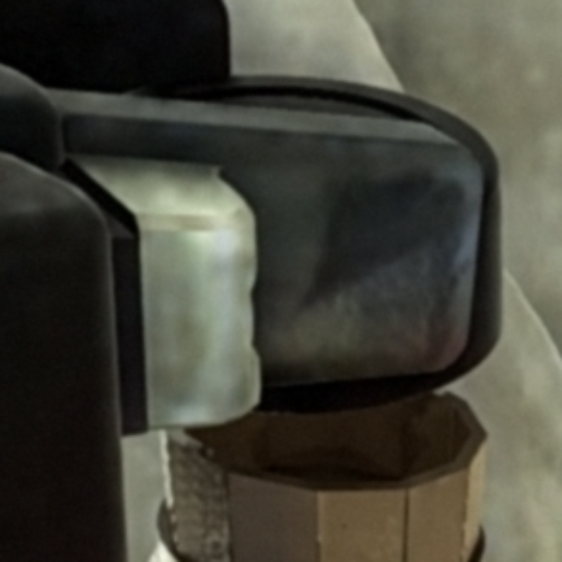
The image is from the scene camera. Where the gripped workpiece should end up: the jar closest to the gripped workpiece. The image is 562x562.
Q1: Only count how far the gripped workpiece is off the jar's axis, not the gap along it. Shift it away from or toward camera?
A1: Away

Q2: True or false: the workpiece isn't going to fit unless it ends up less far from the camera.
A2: False

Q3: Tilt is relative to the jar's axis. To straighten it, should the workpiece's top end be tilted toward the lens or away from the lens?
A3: Away from the lens, 6 degrees.

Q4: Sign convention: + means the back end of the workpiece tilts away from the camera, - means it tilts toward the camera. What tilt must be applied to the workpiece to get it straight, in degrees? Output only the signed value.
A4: +6

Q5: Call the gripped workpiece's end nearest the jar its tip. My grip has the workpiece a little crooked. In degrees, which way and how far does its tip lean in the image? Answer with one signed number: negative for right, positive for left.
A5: -8°

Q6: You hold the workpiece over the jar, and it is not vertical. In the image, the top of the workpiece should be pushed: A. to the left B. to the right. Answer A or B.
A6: B

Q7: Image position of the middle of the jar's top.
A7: (328, 414)

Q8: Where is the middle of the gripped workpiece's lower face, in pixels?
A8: (310, 312)

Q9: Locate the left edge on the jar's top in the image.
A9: (154, 398)

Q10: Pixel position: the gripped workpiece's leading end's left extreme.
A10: (100, 314)

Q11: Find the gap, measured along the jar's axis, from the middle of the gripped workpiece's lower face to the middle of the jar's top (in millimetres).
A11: 13.4 mm

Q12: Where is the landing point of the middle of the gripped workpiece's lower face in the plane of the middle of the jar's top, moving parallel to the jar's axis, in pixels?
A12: (311, 419)

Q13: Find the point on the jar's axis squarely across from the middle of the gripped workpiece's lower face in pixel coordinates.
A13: (329, 309)
